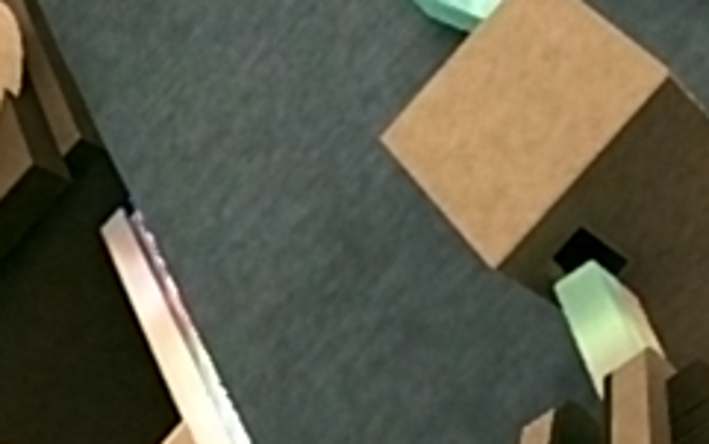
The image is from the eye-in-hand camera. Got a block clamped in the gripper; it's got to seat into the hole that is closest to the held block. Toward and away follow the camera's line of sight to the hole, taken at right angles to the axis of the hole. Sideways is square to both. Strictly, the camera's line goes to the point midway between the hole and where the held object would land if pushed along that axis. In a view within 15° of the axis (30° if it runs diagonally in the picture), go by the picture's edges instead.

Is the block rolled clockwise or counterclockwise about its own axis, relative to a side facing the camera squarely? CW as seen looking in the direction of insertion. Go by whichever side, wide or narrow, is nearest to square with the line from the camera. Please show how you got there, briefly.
Across its leading end, its midline runs from (575, 303) to (614, 277)
Square to the camera, that would run from (573, 300) to (617, 280)
So it's rolled about 16° counterclockwise
So: counterclockwise

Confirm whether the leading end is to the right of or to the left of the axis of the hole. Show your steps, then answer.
Leading end at (595, 290), hole at (586, 265)
Gap along the axis ≈ 5.3 mm
Pushed straight in, it lands at (576, 270)
Its miss has a component of 11.0 px left
Scale that way ≈ 6.34 px/mm
Offset = 11.0 / 6.34 = 1.7 mm
So: left

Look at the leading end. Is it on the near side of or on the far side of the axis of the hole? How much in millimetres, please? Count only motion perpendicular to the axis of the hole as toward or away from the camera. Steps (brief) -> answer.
Leading end at (595, 290), hole at (586, 265)
Gap along the axis ≈ 5.3 mm
Pushed straight in, it lands at (576, 270)
Its miss has a component of 3.9 px to the near side
Scale that way ≈ 3.71 px/mm
Offset = 3.9 / 3.71 = 1.1 mm
So: near side, 1.1 mm

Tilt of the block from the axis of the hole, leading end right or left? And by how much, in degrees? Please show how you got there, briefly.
Leading end at (595, 290)
10 mm back along its center line: (618, 341)
If it were straight, that would be at (633, 331)
The difference has a component of 18.0 px left
At about 6.74 px/mm, that's 18.0 / 6.74 = 2.7 mm
Its tail end leans asin(2.7 / 10) = 16° that way, so its leading end points right
So: right, 16°
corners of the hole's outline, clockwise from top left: (580, 225), (629, 261), (592, 302), (540, 269)
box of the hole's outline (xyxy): [540, 225, 629, 302]
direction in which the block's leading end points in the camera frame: [-0.31, -0.68, 0.67]
